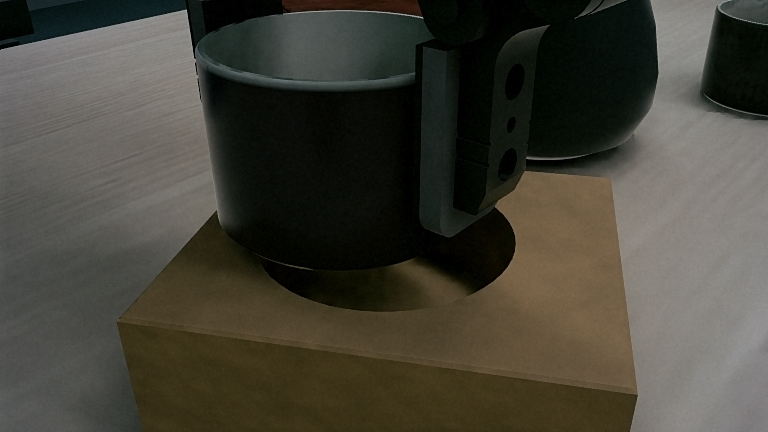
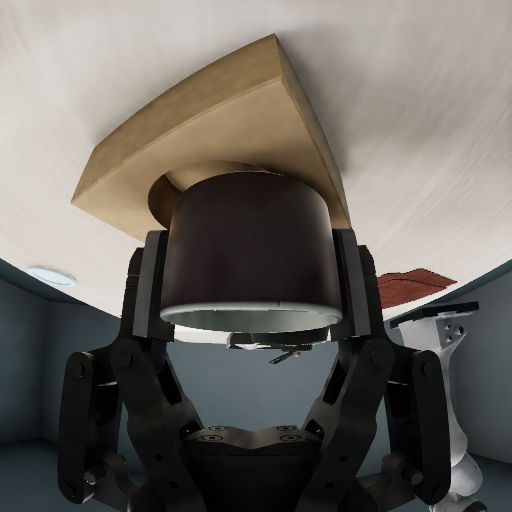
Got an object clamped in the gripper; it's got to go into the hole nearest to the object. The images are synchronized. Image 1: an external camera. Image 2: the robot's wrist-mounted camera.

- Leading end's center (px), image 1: (343, 211)
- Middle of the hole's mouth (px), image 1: (385, 233)
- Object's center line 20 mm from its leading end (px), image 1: (341, 131)
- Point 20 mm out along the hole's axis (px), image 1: (384, 154)
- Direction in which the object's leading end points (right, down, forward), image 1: [-0.01, 0.88, 0.47]
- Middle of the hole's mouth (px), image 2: (222, 212)
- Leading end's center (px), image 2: (250, 215)
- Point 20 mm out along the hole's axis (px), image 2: (219, 260)
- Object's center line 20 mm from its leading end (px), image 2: (250, 266)
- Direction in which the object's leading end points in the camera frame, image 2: [0.00, -0.93, 0.37]
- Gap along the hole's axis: 3 mm
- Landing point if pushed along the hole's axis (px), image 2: (250, 209)
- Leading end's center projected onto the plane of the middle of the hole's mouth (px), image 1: (343, 222)
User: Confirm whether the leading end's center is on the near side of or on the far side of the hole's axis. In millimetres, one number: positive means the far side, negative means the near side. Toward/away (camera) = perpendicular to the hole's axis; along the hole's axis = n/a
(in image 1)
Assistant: 6
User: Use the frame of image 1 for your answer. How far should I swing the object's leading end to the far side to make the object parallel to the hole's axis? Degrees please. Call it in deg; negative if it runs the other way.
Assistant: 1
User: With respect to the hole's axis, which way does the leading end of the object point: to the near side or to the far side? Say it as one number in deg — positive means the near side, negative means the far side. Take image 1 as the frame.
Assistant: 1
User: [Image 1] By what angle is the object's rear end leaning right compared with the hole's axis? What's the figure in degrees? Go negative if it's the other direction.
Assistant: 1
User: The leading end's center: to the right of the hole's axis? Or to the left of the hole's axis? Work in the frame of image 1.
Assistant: Left
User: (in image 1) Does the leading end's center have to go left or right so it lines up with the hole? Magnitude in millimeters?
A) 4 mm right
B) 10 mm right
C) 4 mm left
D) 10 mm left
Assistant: B
